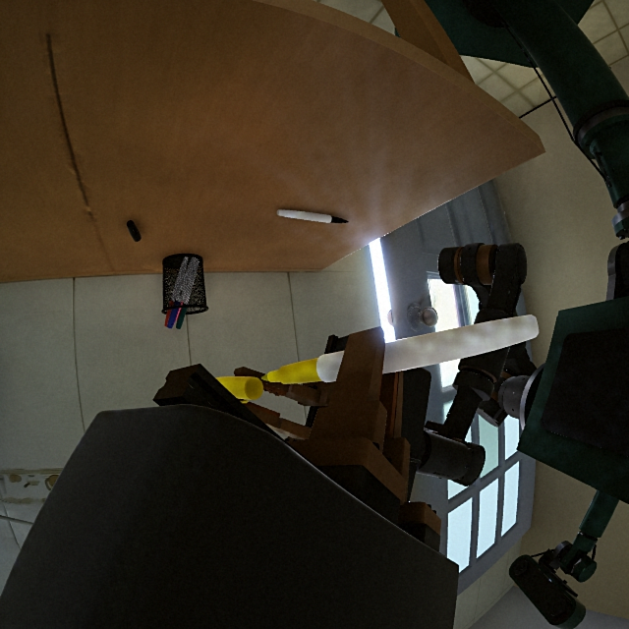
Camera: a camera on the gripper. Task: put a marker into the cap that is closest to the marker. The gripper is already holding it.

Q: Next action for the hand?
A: Swing the marker's rear end 6.9° down in the image and 12.4° towards the camera, pivoting on its leading end. Shift the marker 6 mm down in the image and 11 mm away from the camera. Then push it straight in.
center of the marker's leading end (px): (261, 378)
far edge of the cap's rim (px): (262, 388)
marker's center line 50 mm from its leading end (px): (352, 363)
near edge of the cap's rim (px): (245, 388)
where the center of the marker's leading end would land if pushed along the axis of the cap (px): (237, 377)
